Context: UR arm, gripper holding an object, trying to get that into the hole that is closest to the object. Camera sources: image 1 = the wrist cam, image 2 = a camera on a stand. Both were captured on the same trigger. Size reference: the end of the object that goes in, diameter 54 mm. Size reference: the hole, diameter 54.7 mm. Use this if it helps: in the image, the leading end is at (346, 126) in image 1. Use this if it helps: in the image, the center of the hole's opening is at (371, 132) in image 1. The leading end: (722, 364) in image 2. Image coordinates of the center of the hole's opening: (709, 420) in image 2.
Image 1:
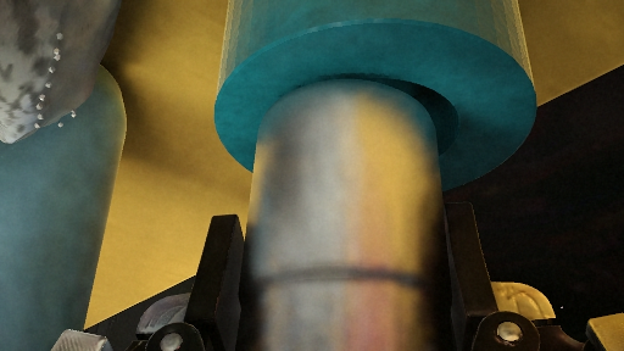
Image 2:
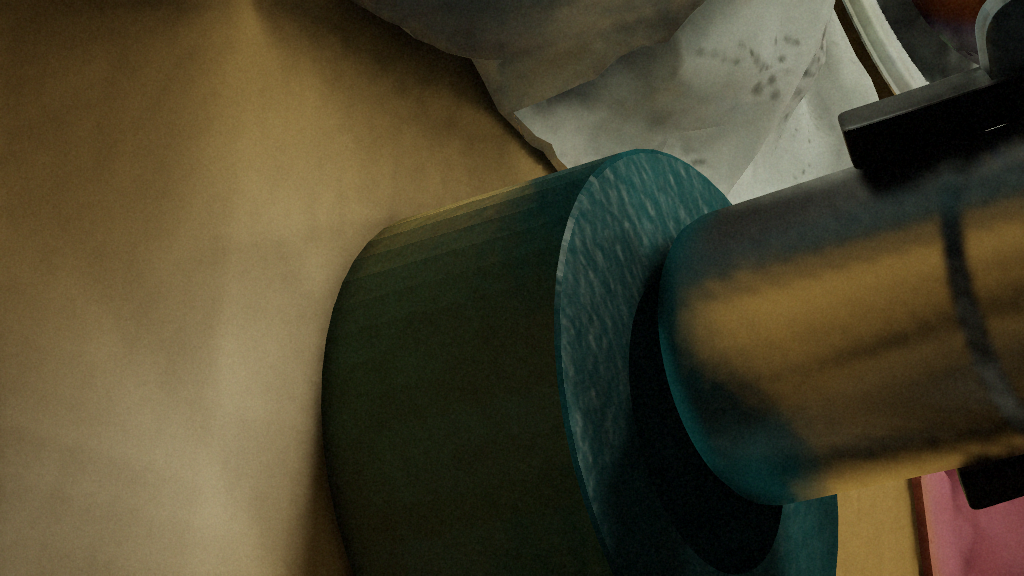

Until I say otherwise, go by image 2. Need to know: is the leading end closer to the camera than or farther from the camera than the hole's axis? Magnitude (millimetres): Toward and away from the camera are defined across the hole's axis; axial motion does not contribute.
5.6 mm farther

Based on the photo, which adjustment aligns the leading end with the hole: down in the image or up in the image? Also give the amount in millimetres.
9.0 mm down

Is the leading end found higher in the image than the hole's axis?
yes

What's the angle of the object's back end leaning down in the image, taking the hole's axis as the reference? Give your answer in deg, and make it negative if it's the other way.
-0.7

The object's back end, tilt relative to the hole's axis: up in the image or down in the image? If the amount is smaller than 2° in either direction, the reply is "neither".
neither
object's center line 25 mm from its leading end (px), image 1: (345, 198)
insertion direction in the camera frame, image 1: [0.03, -0.87, 0.49]
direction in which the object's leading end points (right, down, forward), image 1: [0.04, -0.87, 0.50]
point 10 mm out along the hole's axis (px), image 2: (759, 408)
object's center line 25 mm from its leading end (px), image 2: (848, 331)
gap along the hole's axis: 2.3 mm
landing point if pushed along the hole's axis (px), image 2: (711, 367)
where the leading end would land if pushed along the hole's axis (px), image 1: (346, 120)
